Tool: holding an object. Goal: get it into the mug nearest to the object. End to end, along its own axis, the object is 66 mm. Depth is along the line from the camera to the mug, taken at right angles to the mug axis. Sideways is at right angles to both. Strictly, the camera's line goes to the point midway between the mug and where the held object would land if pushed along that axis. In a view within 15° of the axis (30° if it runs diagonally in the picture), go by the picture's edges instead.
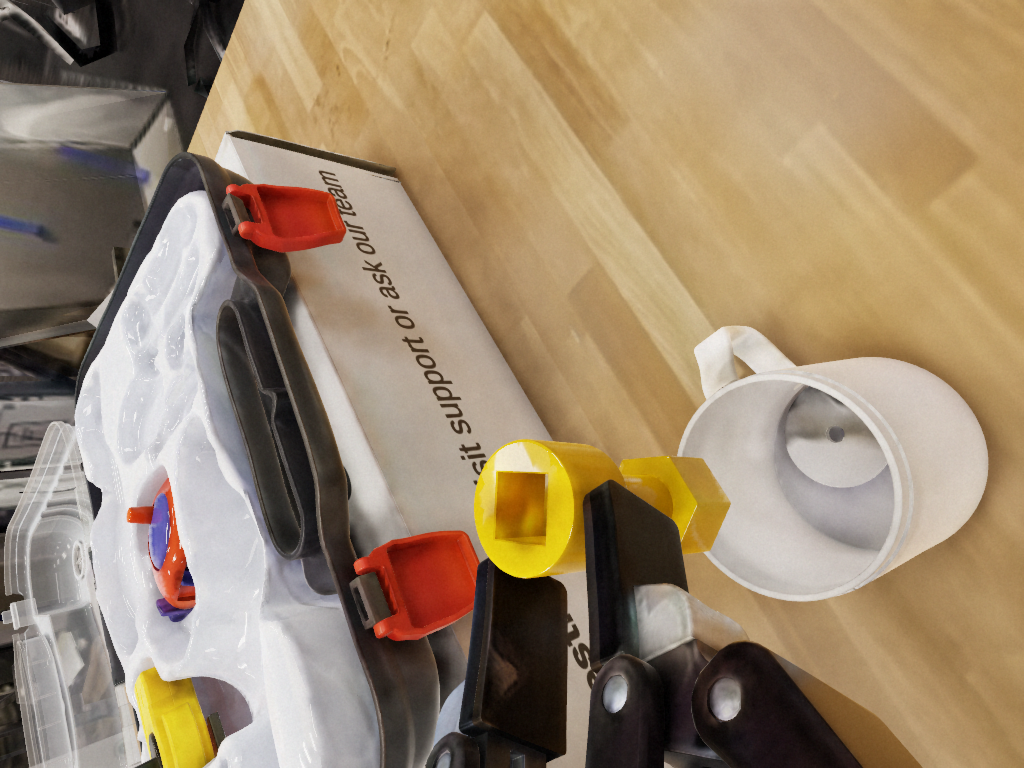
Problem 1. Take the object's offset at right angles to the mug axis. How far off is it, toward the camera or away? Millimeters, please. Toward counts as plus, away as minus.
-18.2 mm
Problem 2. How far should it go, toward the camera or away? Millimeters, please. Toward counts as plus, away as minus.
+18.2 mm
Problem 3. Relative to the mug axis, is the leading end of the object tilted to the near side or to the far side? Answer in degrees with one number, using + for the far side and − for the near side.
3.0
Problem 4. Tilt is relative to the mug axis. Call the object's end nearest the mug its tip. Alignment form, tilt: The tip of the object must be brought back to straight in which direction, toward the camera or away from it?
The tip must be brought back 3.0° toward the camera.
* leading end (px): (683, 505)
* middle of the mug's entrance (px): (775, 486)
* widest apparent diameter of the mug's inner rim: 225 px
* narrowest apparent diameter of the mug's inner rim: 200 px
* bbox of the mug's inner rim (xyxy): [681, 381, 893, 594]
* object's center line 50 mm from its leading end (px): (569, 507)
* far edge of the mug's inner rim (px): (686, 512)
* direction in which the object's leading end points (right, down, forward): [0.69, 0.12, 0.71]
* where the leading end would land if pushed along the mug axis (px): (717, 495)
